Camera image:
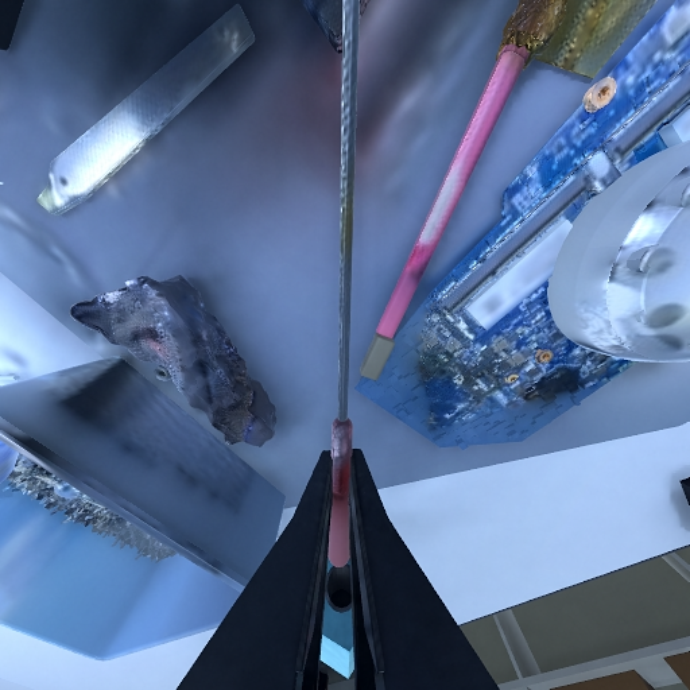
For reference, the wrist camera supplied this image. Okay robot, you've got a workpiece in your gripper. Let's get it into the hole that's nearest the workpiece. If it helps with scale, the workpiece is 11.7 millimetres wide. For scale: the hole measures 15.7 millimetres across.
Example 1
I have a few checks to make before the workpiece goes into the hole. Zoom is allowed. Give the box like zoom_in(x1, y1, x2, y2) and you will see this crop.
zoom_in(270, 480, 420, 630)
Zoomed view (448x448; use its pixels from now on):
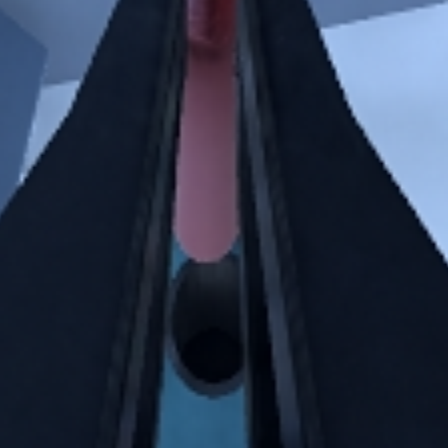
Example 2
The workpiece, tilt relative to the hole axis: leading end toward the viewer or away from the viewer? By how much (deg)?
1° toward
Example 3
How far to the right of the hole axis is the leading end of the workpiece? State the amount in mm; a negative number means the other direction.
-1.8
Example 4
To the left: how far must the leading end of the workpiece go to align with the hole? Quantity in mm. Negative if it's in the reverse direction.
-1.8
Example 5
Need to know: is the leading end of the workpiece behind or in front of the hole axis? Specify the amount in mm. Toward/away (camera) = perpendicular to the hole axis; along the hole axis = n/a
2.0 mm behind
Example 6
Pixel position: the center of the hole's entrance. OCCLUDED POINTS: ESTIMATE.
x=214, y=316
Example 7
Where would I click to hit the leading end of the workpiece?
x=206, y=225
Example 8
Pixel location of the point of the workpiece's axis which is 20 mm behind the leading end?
x=208, y=147
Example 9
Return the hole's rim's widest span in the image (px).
124
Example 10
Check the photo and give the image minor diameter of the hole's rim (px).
85
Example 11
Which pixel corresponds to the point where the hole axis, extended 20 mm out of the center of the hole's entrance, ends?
x=216, y=251
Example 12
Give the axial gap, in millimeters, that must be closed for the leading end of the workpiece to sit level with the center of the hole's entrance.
23.0 mm
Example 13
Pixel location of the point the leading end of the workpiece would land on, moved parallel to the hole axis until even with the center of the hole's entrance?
x=205, y=301
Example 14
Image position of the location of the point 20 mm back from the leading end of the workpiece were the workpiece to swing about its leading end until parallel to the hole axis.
x=207, y=150
